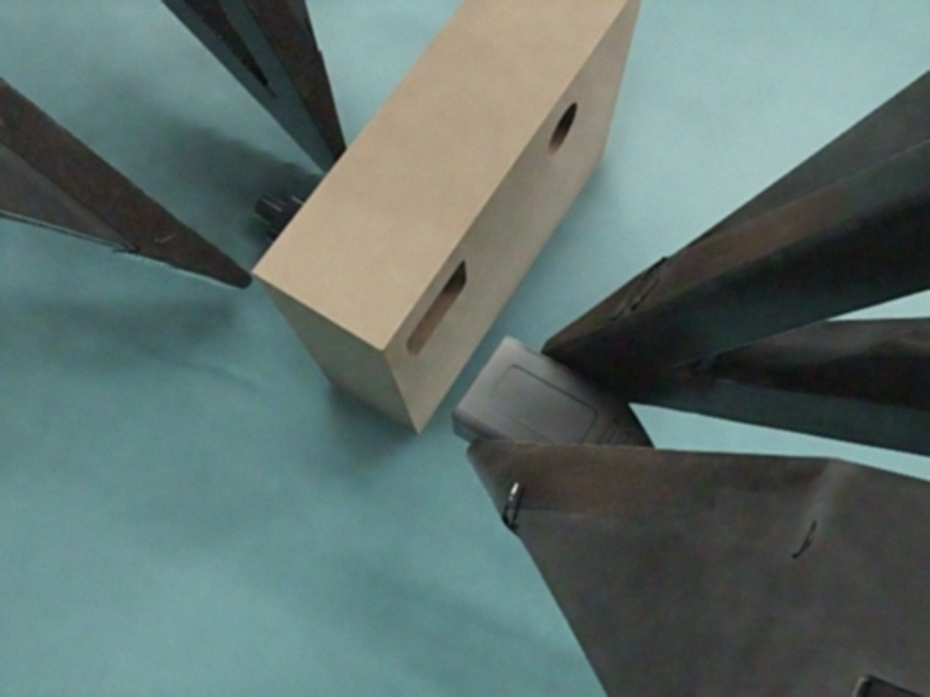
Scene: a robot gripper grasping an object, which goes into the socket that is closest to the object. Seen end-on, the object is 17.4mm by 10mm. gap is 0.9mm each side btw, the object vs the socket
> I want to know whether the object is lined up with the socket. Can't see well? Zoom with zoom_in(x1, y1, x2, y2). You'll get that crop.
zoom_in(260, 170, 650, 560)
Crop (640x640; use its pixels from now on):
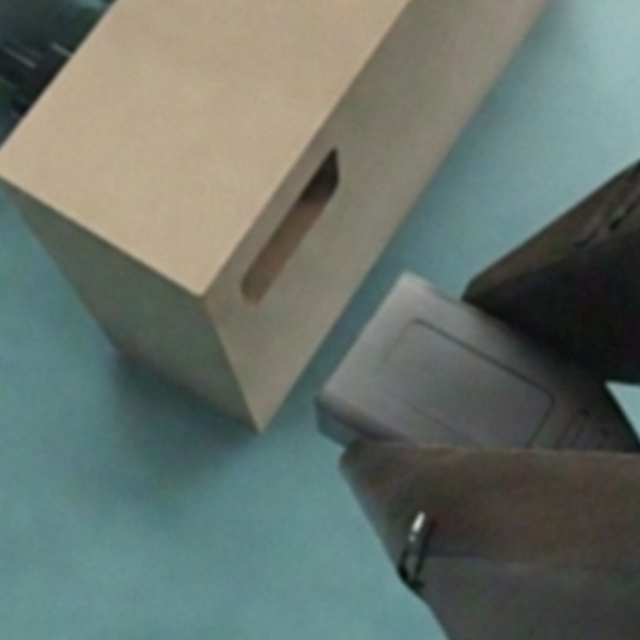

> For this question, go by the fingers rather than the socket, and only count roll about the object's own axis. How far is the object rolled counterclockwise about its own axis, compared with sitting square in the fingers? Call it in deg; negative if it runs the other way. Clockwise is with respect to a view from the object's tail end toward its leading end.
-1

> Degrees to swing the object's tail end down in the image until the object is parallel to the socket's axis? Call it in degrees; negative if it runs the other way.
1

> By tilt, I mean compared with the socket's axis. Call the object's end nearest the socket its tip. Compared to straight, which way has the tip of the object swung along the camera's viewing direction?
Away from the camera

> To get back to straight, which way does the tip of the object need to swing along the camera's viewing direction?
Toward the camera

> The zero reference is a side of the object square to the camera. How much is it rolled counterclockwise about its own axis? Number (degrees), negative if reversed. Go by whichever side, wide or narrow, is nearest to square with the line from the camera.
-20

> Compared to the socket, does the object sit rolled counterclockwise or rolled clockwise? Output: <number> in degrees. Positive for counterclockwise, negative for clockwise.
-7

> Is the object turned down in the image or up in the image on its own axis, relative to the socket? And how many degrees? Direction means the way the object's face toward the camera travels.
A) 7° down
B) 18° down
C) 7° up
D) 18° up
C

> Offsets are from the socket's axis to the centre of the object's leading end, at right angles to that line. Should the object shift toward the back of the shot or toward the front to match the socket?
Toward the back

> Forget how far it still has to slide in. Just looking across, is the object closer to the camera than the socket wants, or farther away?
closer

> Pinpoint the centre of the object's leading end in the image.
[357, 349]

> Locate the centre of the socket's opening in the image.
[292, 231]

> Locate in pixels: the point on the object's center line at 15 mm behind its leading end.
[485, 422]

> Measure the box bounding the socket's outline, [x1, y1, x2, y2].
[238, 141, 339, 317]

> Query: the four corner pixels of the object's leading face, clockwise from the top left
[402, 262], [400, 305], [312, 433], [307, 397]

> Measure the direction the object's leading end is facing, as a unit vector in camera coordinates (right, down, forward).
[-0.84, -0.47, 0.27]

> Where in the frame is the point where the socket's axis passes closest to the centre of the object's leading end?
[404, 296]
